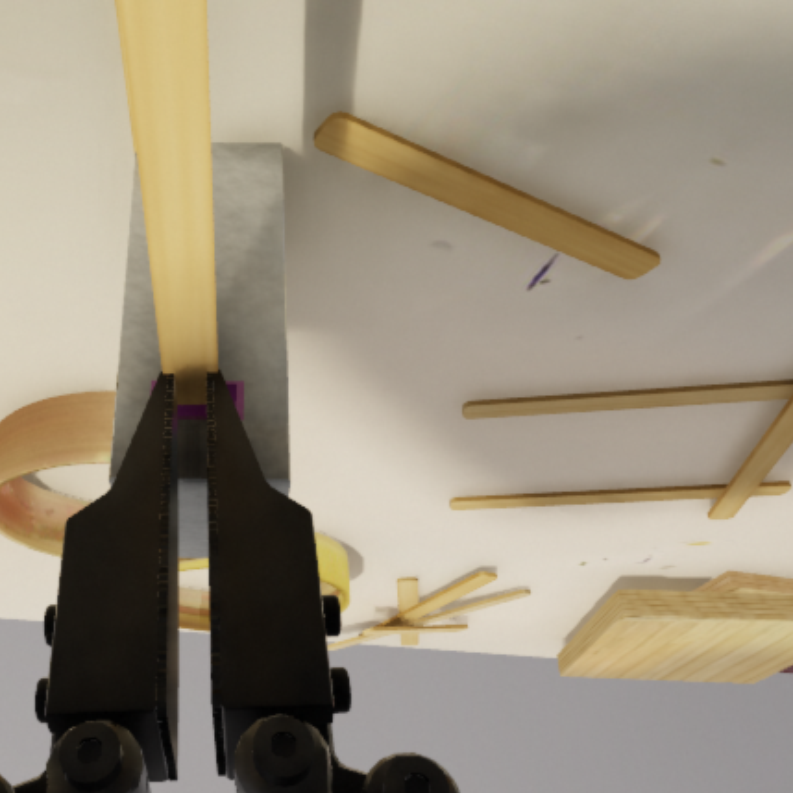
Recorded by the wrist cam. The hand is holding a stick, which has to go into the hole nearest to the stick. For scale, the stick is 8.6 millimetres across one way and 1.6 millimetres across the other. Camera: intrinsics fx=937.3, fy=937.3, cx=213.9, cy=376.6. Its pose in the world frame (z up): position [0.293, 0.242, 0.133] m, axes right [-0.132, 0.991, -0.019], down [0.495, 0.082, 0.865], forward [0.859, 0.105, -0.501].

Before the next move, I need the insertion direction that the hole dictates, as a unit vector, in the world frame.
[0.99, 0.15, 0.00]
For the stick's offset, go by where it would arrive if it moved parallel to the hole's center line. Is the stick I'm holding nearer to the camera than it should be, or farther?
It's nearer than it should be.
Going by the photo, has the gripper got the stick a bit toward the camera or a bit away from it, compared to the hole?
A bit toward the camera, 1.6 mm.
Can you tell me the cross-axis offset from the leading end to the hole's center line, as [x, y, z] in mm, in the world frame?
[-0.1, 0.6, -1.7]
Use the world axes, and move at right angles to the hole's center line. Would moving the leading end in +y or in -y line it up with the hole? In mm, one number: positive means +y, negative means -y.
0.6
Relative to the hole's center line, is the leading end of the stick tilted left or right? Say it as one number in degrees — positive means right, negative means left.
0.1
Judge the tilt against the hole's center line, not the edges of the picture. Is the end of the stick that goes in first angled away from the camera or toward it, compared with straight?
toward
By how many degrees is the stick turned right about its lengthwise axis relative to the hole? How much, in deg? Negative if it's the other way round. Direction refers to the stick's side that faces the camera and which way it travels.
2.2
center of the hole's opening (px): (196, 400)
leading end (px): (192, 400)
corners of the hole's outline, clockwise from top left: (158, 383), (236, 384), (236, 417), (156, 416)
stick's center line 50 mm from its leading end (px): (176, 172)
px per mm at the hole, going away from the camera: 5.3
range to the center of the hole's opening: 15.7 cm
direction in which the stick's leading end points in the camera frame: [0.02, 0.57, 0.82]
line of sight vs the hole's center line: 28.7°
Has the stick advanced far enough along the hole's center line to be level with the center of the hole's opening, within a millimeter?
no
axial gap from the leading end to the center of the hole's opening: 2.9 mm
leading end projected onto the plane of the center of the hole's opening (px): (193, 408)
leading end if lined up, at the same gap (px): (196, 391)
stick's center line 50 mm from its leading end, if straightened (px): (178, 196)
